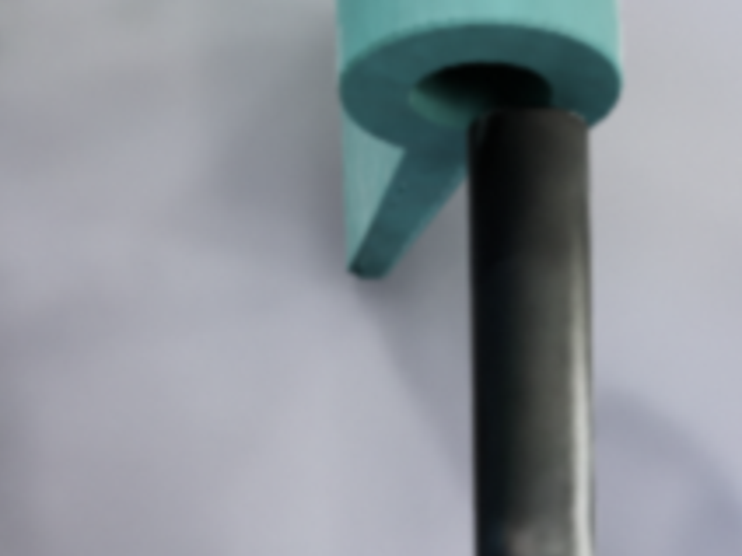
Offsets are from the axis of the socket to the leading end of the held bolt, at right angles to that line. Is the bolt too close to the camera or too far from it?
Too far

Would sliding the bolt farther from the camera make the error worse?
Yes

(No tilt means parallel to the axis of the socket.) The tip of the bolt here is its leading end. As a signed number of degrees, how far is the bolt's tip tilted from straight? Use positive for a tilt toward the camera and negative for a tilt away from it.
+4°

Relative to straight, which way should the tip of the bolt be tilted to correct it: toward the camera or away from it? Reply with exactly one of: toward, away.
away

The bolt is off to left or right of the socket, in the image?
Right
